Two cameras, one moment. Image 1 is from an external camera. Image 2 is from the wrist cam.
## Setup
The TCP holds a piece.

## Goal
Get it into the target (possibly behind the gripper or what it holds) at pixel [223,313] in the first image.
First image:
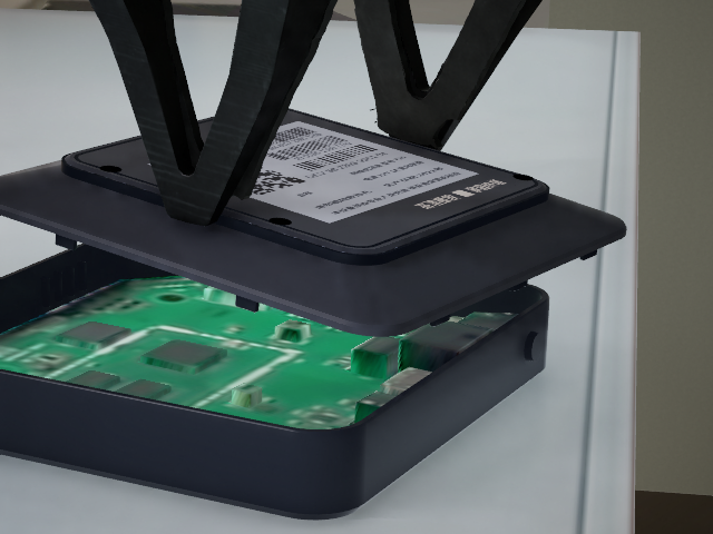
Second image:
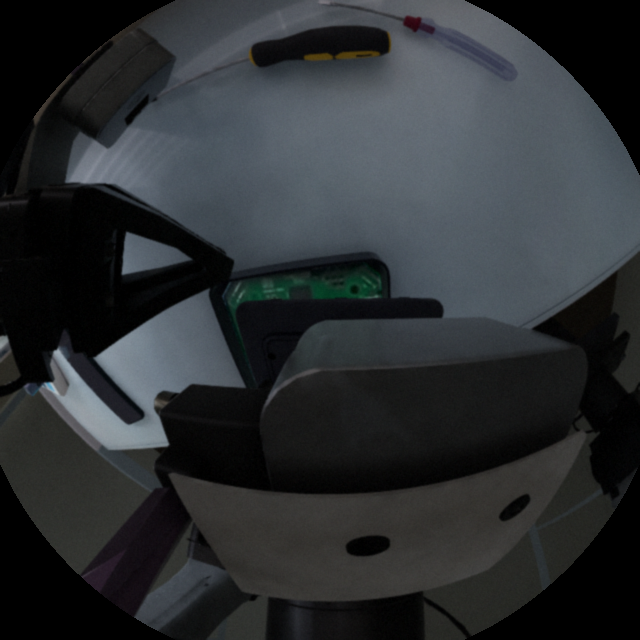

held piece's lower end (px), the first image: [305, 225]
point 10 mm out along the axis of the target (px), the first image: [224, 268]
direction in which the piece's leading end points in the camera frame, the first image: [-0.12, 0.94, 0.32]
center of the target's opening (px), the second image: [306, 349]
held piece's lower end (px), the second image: [339, 372]
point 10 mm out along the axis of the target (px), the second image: [305, 359]
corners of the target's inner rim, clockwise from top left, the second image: [206, 286], [386, 259], [387, 396], [256, 405]
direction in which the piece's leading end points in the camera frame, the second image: [0.03, -0.58, 0.82]
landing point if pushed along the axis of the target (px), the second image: [339, 356]
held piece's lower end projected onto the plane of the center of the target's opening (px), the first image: [303, 295]
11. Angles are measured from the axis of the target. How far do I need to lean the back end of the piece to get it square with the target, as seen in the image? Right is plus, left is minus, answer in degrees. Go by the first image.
-5°
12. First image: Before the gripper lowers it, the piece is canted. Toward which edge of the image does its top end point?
Right
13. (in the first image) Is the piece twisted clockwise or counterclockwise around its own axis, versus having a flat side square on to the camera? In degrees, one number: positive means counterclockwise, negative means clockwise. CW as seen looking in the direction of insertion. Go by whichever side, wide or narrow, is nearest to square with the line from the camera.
-33
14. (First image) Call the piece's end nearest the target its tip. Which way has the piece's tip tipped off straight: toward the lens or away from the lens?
Away from the lens, by 3°.
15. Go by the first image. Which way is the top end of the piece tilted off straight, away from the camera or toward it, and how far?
Toward the camera, 3 degrees
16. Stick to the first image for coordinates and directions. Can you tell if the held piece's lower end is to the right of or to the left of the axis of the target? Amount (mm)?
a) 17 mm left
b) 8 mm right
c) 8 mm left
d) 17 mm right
d
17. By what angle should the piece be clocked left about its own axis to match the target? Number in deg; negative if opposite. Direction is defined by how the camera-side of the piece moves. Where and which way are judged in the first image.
-7
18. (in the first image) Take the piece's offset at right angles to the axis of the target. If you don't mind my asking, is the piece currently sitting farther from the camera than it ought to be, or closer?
farther
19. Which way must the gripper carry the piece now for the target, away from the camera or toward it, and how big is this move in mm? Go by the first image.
Toward the camera, 14 mm.
